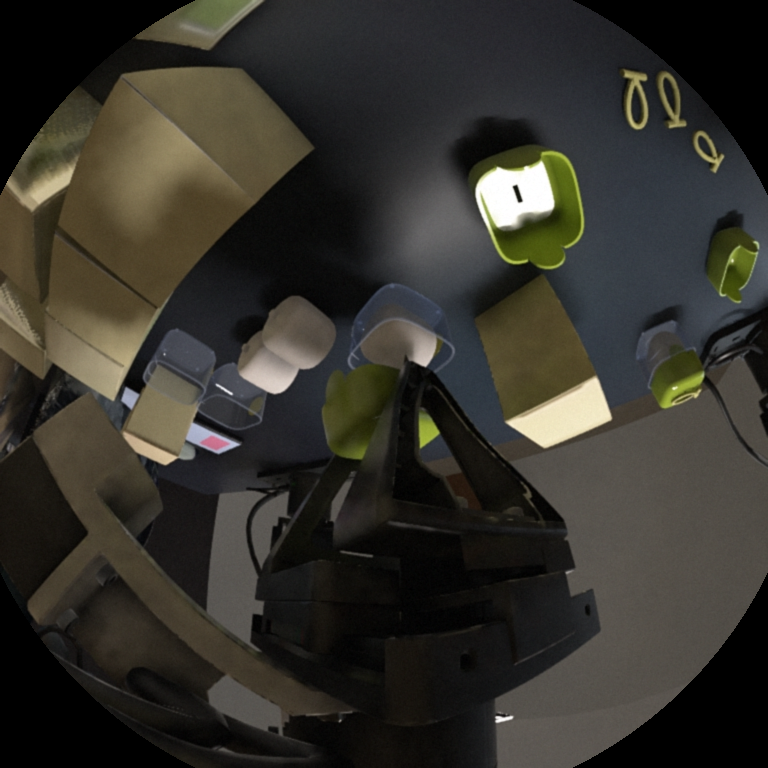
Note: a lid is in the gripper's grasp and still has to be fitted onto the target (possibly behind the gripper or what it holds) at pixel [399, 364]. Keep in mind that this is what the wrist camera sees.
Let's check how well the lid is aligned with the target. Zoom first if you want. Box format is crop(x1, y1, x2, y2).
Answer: crop(290, 290, 470, 470)
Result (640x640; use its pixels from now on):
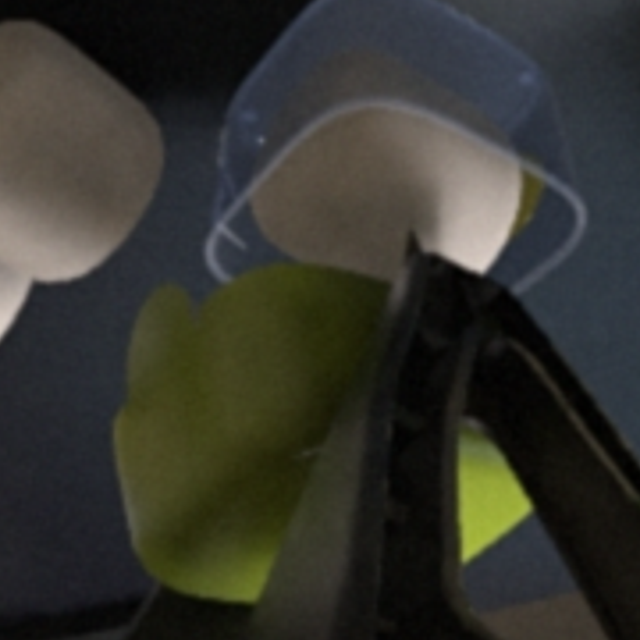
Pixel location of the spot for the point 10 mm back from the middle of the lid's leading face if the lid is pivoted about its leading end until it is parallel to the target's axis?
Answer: [303, 402]
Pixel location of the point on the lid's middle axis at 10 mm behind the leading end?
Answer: [319, 398]
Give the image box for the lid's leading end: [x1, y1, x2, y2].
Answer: [133, 273, 454, 388]
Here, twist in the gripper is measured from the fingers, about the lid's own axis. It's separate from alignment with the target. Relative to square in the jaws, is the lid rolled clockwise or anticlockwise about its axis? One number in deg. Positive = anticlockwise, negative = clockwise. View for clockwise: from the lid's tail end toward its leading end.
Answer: -1
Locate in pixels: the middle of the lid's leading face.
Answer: [304, 336]
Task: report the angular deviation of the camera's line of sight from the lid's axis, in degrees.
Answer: 53
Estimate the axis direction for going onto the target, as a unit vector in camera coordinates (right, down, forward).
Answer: [0.00, -0.82, 0.57]
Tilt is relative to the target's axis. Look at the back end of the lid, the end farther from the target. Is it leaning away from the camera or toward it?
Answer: Toward it
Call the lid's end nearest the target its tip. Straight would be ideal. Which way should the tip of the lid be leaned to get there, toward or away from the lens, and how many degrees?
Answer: Toward the lens, 3°
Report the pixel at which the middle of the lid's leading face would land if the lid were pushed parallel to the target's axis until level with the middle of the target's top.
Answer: [306, 251]
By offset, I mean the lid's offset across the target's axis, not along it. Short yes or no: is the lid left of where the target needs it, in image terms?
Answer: Yes
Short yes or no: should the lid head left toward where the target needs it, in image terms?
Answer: No
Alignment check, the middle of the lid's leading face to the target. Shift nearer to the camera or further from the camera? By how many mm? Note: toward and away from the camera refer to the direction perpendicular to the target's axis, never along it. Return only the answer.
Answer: 3 mm further
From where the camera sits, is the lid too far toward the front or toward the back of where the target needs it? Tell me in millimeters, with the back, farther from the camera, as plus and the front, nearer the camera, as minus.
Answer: -3 mm
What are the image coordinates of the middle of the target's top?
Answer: [388, 264]
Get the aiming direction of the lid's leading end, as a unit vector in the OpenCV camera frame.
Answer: [-0.20, -0.77, 0.60]
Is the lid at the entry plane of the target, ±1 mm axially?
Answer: no
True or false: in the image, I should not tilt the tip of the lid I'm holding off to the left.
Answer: True
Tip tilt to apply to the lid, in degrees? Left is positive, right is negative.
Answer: -12°
